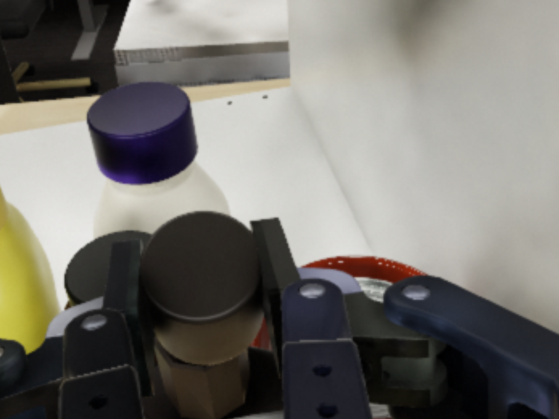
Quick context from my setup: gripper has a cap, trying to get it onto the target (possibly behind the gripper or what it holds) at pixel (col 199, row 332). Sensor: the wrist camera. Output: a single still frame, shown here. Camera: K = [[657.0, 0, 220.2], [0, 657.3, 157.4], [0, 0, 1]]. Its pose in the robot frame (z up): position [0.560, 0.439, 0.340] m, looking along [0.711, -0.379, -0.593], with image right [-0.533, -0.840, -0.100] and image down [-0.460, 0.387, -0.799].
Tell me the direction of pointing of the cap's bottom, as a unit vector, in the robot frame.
[0.26, -0.10, -0.96]
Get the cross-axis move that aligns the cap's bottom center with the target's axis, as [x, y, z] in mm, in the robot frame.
[1.5, 3.0, 0.0]
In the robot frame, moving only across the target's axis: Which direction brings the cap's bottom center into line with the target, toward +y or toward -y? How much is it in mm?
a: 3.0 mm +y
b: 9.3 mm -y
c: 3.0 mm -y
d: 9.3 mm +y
a
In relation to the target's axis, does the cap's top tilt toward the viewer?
Yes
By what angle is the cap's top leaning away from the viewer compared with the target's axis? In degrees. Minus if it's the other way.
-16.0
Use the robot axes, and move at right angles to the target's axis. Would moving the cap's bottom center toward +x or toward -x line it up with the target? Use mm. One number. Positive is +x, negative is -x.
1.5
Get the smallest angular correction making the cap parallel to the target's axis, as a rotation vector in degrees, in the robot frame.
[6, 15, 0]
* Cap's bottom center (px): [207, 309]
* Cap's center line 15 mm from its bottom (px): [203, 283]
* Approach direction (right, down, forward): [0.10, 0.80, 0.59]
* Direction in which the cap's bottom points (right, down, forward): [0.05, 0.61, 0.79]
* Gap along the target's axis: 9.0 mm
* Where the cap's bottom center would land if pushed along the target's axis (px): [211, 330]
